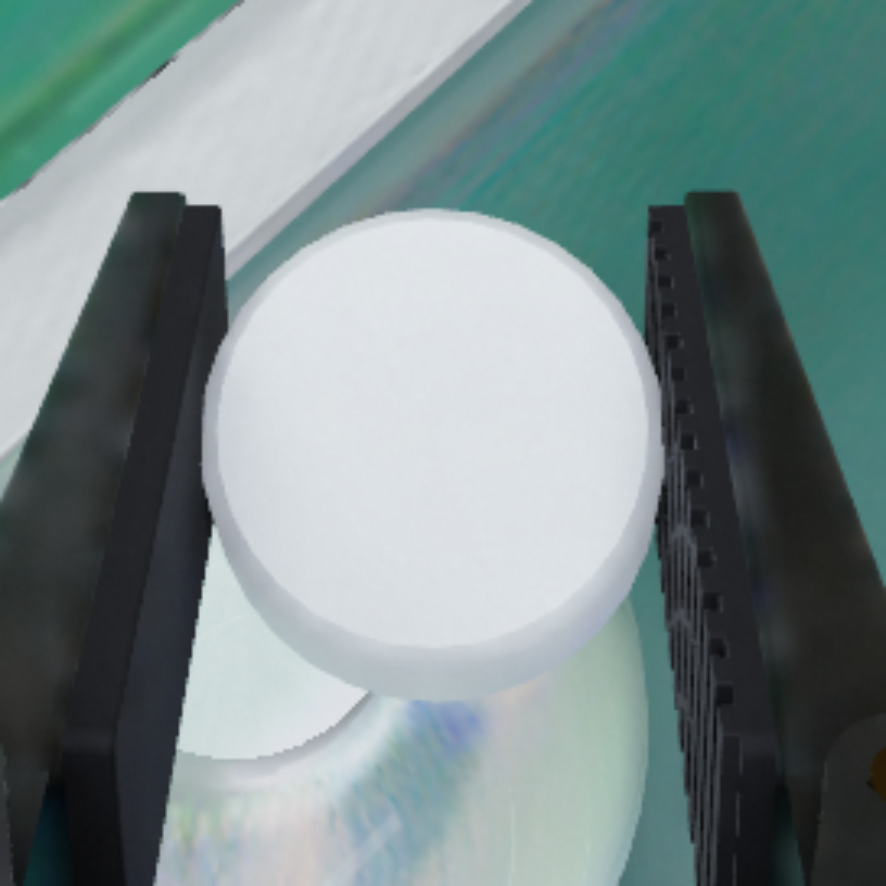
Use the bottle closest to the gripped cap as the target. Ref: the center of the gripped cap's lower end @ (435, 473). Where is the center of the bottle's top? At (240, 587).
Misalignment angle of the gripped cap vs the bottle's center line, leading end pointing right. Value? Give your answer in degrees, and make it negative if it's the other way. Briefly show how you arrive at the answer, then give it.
Leading end at (435, 473)
10 mm back along its center line: (433, 446)
If it were straight, that would be at (430, 440)
The difference has a component of 2.5 px right
At about 12.98 px/mm, that's 2.5 / 12.98 = 0.2 mm
Its upper end leans asin(0.2 / 10) = 1° that way, so its leading end points left
Final answer: -1
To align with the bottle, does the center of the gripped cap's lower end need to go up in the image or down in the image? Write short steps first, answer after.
Leading end at (435, 473), bottle at (240, 587)
Gap along the axis ≈ 27.5 mm
Pushed straight on, it lands at (445, 551)
Its miss has a component of 34.2 px up in the image
Scale that way ≈ 11.04 px/mm
Offset = 34.2 / 11.04 = 3.1 mm
Final answer: down
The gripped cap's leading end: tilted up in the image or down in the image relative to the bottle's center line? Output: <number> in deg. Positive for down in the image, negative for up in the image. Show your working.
Leading end at (435, 473)
10 mm back along its center line: (433, 446)
If it were straight, that would be at (430, 440)
The difference has a component of 6.1 px down in the image
At about 12.77 px/mm, that's 6.1 / 12.77 = 0.5 mm
Its upper end leans asin(0.5 / 10) = 3° that way, so its leading end points up in the image
Final answer: -3
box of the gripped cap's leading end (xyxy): [215, 262, 654, 702]
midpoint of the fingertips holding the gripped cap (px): (435, 310)
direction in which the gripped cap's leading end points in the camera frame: [0.02, 0.41, 0.91]
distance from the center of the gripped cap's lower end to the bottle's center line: 19.0 mm
